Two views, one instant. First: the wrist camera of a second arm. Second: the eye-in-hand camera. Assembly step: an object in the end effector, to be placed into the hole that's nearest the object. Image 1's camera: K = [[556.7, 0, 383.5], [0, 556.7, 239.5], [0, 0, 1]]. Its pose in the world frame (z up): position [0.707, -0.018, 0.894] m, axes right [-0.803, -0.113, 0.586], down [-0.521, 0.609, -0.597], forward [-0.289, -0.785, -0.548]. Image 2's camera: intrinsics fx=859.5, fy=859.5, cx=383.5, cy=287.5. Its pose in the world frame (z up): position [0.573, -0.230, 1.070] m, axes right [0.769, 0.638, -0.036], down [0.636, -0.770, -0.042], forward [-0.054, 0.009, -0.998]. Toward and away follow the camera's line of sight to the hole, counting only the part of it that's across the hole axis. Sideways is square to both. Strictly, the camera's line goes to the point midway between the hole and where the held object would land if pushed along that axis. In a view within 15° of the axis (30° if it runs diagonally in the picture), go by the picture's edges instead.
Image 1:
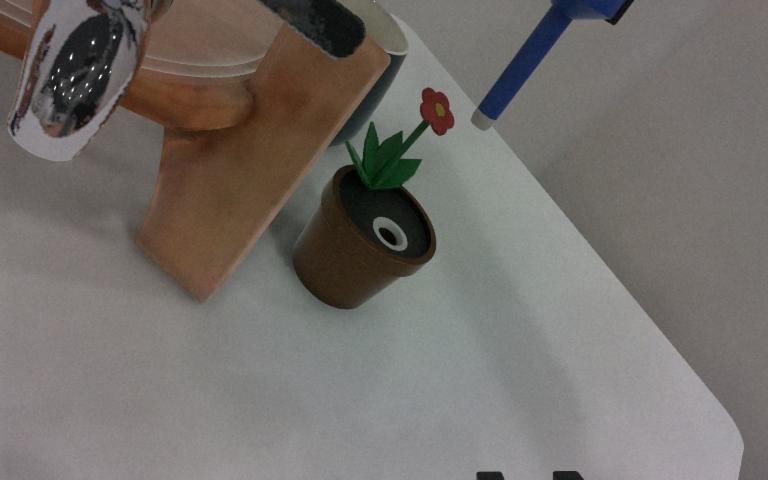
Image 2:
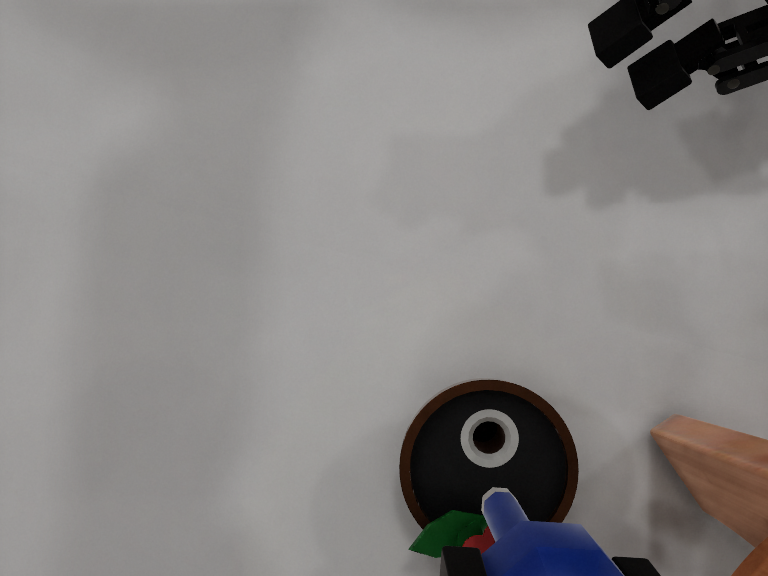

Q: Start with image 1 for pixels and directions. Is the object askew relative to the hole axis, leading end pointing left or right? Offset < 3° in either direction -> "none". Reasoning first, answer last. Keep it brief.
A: Leading end at [478, 124]
50 mm back along its center line: [549, 28]
If it were straight, that would be at [561, 38]
The difference has a component of 14.6 px left
At about 2.44 px/mm, that's 14.6 / 2.44 = 6.0 mm
Its back end leans asin(6.0 / 50) = 7° that way, so its leading end points right
Answer: right
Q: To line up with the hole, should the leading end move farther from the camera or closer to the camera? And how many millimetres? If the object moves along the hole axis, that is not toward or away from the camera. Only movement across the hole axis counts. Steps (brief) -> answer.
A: Leading end at [478, 124], hole at [390, 233]
Gap along the axis ≈ 70.3 mm
Pushed straight in, it lands at [387, 219]
Its miss has a component of 8.2 px farther from the camera
Scale that way ≈ 1.01 px/mm
Offset = 8.2 / 1.01 = 8.1 mm
Answer: closer, 8.1 mm
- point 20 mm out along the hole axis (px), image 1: [414, 209]
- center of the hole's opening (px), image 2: [489, 438]
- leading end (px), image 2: [497, 501]
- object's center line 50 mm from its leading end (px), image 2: [530, 565]
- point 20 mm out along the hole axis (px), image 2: [494, 445]
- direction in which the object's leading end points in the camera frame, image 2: [-0.03, -0.06, 1.00]
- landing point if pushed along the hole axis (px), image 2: [479, 463]
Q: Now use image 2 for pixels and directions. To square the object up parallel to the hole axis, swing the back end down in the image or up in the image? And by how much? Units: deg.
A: up, 6°
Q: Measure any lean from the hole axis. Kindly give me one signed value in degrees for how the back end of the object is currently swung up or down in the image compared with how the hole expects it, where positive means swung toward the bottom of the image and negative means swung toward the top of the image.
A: +6°
